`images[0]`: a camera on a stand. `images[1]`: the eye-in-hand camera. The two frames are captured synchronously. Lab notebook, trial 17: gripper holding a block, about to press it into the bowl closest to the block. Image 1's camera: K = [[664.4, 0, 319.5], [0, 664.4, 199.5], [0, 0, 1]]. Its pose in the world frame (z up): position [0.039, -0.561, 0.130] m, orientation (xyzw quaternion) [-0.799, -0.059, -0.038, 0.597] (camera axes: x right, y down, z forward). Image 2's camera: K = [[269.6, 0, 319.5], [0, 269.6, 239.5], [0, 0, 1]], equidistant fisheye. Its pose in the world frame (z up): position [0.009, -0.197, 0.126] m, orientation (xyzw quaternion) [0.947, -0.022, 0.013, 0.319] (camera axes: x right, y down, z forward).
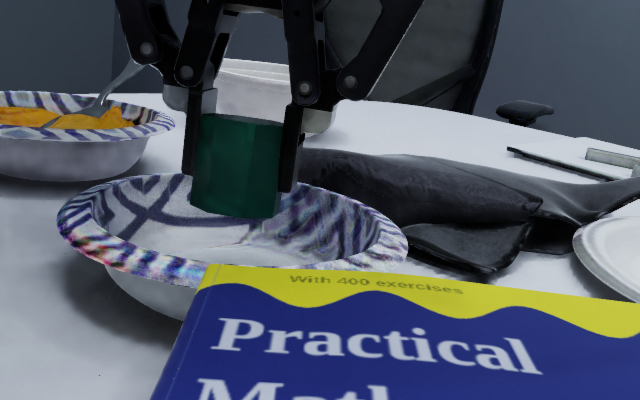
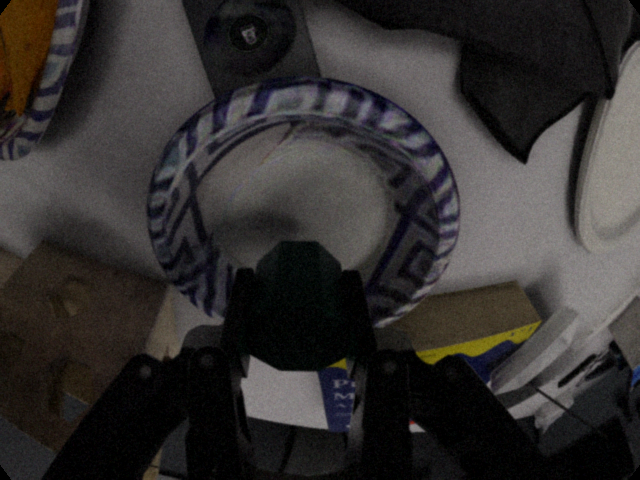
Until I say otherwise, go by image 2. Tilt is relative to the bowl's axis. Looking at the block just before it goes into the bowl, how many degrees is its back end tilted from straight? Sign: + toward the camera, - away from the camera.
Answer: +8°
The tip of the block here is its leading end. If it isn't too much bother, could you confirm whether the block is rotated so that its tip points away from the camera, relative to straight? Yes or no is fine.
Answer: Yes
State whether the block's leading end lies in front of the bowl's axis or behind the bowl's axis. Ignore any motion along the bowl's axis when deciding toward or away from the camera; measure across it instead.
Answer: behind
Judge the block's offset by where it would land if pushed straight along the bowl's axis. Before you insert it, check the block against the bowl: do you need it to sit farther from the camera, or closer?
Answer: Closer
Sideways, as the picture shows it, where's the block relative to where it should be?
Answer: Too far left
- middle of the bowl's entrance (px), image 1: (240, 211)
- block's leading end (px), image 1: (234, 208)
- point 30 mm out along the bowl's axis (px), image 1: (246, 147)
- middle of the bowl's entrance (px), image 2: (301, 261)
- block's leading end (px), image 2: (298, 275)
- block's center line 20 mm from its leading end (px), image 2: (298, 306)
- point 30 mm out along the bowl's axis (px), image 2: (300, 315)
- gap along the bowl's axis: 3.0 mm
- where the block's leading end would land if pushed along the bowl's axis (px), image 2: (299, 271)
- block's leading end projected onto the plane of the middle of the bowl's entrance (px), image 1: (234, 215)
